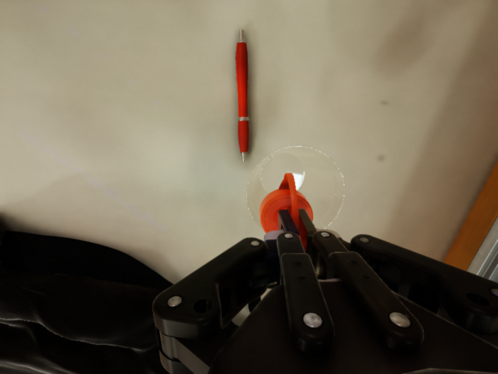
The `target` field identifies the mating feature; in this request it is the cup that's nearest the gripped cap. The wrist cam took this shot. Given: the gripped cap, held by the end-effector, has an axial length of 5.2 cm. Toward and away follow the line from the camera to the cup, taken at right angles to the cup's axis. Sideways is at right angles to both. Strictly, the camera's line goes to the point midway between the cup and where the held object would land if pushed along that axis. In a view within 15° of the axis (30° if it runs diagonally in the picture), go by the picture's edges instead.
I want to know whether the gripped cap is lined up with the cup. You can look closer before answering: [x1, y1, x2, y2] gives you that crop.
[180, 80, 430, 330]
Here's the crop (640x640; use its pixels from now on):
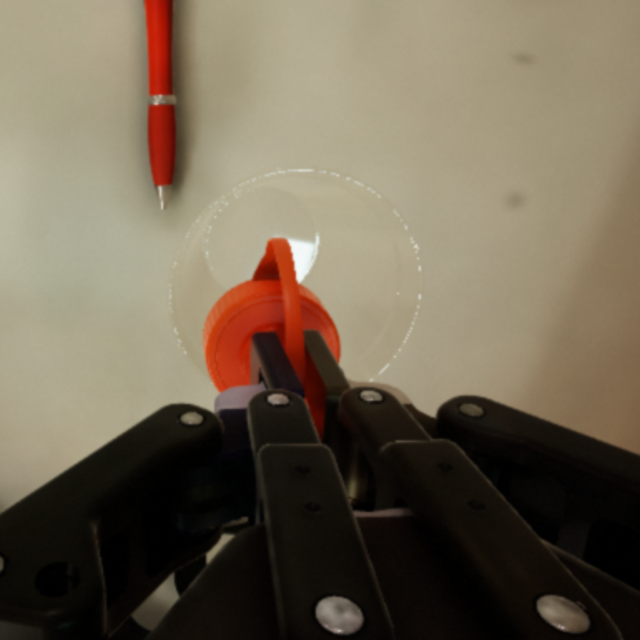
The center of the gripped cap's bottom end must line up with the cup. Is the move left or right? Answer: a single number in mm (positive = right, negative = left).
14.6
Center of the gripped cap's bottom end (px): [267, 335]
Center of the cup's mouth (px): [295, 296]
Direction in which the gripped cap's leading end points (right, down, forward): [-0.01, -0.29, 0.96]
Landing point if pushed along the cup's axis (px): [255, 309]
